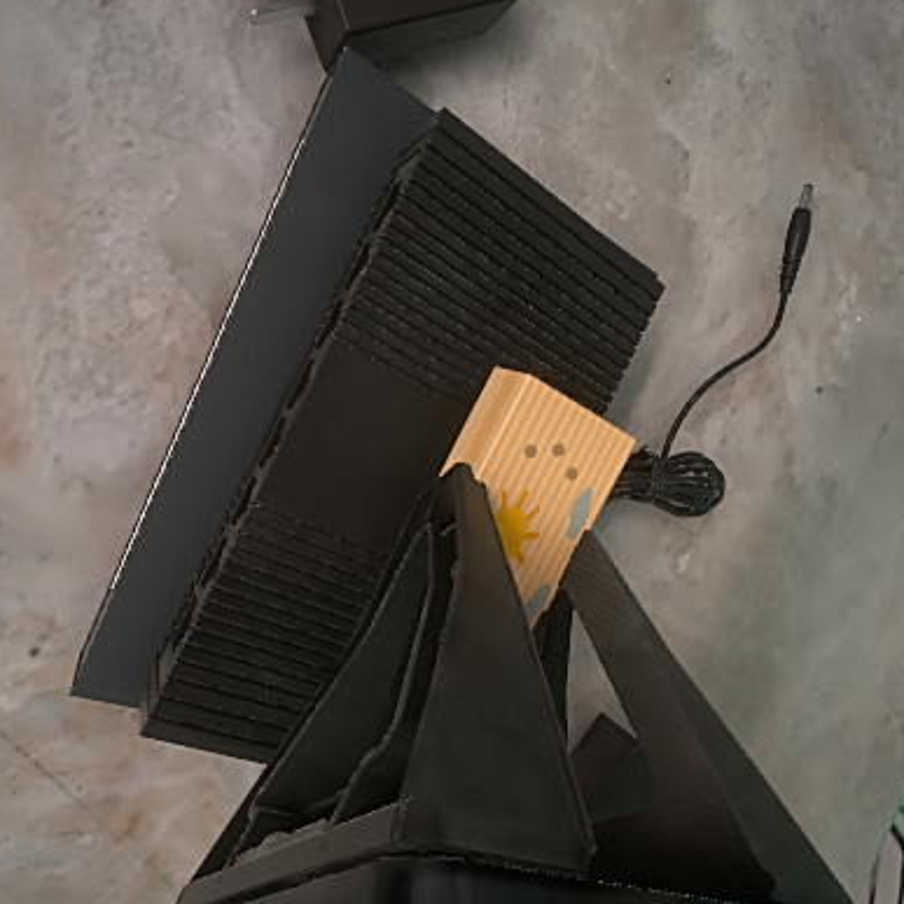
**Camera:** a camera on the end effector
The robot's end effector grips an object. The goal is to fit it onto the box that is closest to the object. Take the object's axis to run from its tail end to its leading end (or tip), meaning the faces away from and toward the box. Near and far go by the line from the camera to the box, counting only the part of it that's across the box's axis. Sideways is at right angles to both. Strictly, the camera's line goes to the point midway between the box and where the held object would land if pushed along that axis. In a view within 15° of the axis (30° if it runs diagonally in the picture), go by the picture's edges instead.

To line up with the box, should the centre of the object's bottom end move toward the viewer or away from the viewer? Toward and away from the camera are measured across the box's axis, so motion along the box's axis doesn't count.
Toward
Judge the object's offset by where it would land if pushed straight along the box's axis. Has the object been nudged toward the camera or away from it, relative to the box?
Away from it
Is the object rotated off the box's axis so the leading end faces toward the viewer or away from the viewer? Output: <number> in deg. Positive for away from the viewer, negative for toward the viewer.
0
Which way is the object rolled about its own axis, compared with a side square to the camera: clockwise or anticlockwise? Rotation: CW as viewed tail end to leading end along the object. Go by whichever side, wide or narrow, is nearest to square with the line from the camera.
Anticlockwise
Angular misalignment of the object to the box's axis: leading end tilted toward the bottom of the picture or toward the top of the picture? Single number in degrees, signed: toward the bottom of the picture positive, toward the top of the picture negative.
-5
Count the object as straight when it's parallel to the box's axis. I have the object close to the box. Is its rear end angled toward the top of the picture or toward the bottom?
Bottom
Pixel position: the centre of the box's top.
[433, 485]
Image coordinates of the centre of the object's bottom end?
[484, 518]
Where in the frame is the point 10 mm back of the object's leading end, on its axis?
[503, 532]
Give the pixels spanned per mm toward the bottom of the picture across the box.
4.5
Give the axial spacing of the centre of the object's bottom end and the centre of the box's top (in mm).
11.1
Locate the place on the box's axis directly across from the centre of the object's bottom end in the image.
[452, 493]
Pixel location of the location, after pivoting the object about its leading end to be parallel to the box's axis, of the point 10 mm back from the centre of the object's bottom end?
[505, 528]
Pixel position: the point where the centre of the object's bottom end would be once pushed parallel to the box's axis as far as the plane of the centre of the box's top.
[464, 509]
